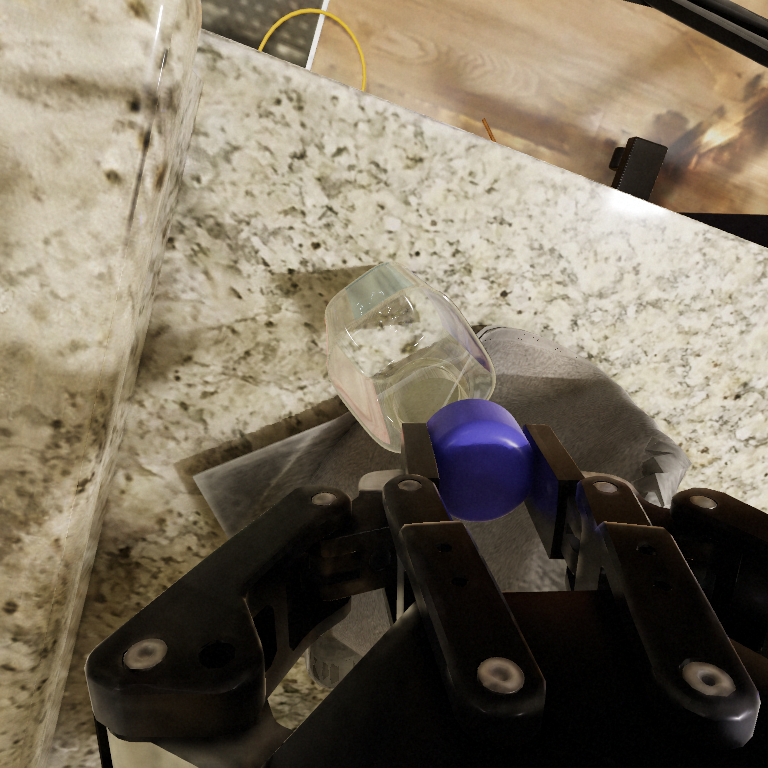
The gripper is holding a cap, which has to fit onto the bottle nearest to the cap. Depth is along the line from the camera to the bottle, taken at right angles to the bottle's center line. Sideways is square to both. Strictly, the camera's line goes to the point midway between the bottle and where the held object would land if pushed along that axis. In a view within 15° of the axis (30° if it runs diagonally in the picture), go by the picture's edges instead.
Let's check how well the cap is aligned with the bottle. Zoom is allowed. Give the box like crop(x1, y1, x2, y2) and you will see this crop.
crop(350, 350, 550, 550)
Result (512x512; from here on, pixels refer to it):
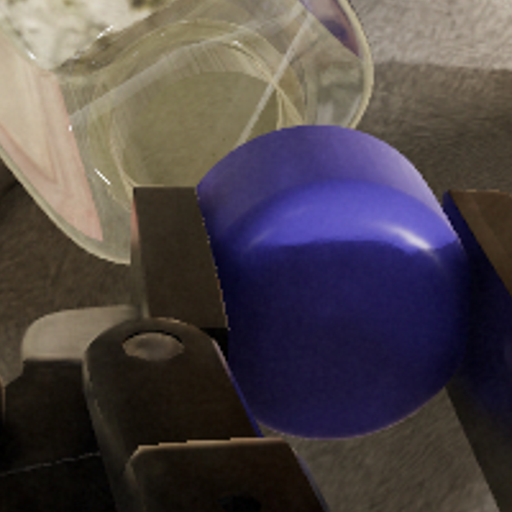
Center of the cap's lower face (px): (307, 248)
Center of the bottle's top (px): (216, 161)
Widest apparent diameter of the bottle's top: 190 px
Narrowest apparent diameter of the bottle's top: 173 px
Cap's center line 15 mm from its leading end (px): (331, 307)
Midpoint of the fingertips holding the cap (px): (313, 265)
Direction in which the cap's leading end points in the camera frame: [-0.03, -0.32, 0.95]
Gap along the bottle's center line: 26.9 mm
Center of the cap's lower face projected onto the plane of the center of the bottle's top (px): (259, 168)

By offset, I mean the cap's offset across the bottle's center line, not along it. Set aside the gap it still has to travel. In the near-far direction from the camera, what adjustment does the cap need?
Move it nearer the camera.

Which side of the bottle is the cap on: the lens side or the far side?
the far side

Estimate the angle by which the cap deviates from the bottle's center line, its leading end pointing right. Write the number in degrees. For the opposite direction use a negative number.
4.0

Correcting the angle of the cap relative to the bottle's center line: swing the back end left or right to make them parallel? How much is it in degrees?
4.0° right
